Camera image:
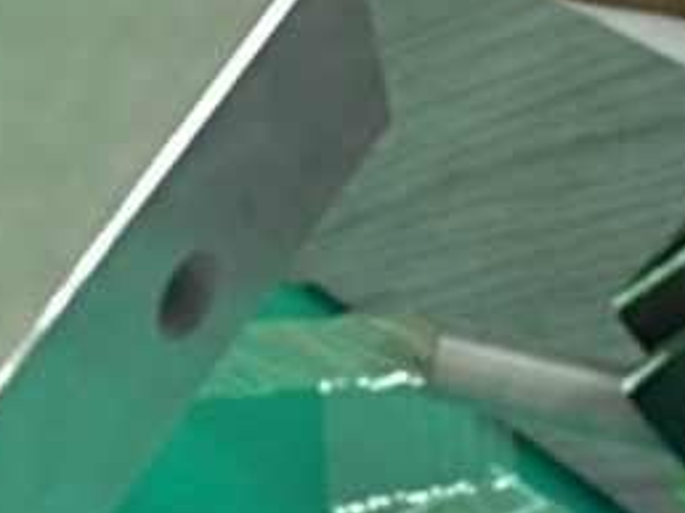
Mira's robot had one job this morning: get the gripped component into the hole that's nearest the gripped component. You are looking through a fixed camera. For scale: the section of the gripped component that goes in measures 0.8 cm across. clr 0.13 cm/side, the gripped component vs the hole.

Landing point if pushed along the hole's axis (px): (211, 246)
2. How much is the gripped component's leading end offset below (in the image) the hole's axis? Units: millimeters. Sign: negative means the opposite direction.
-5.5
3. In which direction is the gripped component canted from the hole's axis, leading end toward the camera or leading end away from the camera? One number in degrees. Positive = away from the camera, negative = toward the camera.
-19
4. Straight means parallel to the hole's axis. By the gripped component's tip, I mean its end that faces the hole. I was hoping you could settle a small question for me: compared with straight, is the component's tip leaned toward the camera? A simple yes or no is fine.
Yes
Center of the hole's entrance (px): (189, 295)
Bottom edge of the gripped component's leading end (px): (421, 397)
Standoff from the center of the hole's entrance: 26.8 mm
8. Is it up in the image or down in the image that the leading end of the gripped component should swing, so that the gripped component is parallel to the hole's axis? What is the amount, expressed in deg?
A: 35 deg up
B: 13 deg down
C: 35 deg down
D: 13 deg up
D
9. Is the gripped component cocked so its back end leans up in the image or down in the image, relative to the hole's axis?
Up
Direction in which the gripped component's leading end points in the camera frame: [-0.97, -0.23, -0.03]
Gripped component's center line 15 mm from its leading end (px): (578, 393)
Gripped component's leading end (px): (430, 357)
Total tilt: 23 deg
